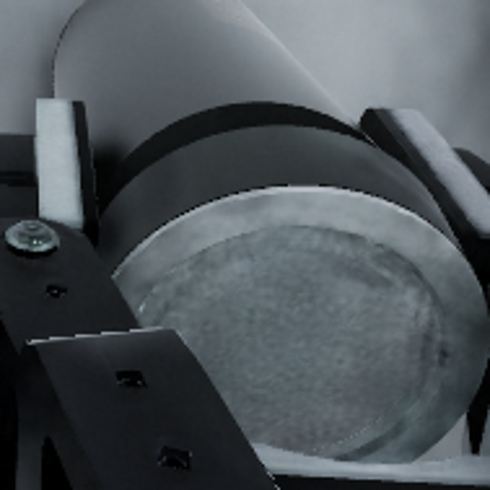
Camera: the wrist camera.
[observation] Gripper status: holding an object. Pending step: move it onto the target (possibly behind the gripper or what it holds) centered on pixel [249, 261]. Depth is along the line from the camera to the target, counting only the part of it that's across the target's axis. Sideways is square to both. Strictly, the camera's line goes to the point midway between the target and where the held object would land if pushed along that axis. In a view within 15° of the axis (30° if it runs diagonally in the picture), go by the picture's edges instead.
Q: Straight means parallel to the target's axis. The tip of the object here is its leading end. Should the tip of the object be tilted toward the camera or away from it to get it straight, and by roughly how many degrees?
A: Away from the camera, 10°
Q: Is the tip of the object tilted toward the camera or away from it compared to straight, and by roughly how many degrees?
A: Toward the camera, 10°
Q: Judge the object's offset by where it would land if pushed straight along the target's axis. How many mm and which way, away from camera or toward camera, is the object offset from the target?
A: 2.1 mm toward the camera.
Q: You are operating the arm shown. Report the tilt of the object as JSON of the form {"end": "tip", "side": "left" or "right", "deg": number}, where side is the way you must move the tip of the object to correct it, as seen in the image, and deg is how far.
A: {"end": "tip", "side": "left", "deg": 6}
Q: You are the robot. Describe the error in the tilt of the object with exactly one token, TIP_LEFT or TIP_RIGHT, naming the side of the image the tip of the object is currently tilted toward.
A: TIP_RIGHT
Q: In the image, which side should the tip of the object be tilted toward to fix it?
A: Left
